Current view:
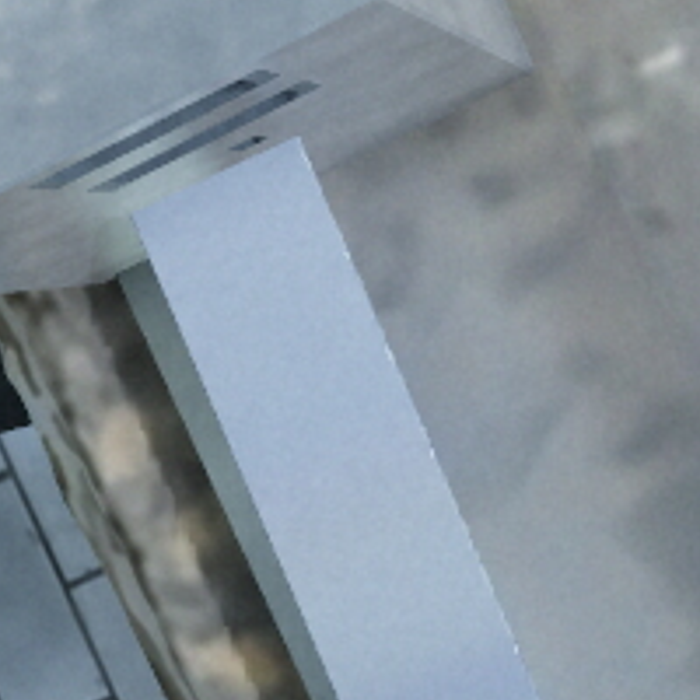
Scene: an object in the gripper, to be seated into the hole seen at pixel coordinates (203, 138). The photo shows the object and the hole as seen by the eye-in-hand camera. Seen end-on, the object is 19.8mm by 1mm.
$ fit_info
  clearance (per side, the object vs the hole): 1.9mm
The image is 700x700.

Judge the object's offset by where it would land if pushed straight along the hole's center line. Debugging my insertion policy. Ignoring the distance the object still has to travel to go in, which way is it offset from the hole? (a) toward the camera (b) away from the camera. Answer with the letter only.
a
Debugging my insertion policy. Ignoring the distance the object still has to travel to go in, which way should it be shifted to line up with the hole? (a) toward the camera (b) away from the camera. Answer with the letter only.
b
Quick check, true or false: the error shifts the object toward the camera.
True
